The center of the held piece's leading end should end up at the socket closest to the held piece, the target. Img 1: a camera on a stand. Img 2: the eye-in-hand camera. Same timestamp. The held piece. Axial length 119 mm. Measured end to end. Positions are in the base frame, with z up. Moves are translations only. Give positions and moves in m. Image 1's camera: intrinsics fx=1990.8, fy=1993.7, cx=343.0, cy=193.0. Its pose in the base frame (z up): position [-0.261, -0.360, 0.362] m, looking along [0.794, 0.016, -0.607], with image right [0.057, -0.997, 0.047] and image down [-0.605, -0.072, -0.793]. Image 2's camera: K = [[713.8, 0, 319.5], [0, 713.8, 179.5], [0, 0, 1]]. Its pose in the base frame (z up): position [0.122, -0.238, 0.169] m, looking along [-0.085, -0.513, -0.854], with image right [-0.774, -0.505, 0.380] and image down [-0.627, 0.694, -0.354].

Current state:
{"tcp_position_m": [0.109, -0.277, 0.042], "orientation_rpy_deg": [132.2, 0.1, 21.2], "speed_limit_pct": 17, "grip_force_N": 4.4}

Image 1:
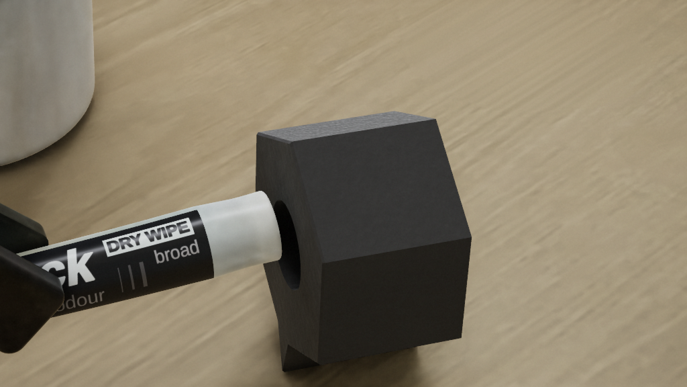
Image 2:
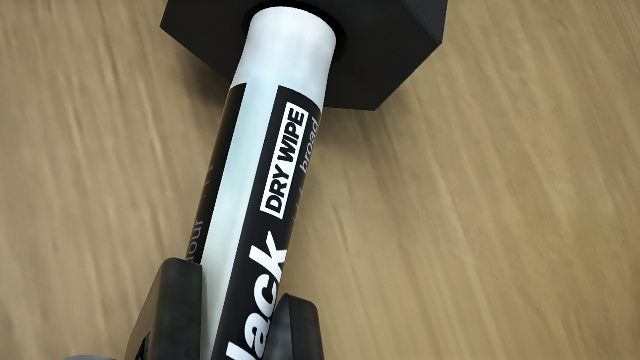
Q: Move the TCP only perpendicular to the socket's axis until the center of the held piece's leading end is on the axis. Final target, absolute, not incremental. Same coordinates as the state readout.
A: [0.107, -0.278, 0.036]
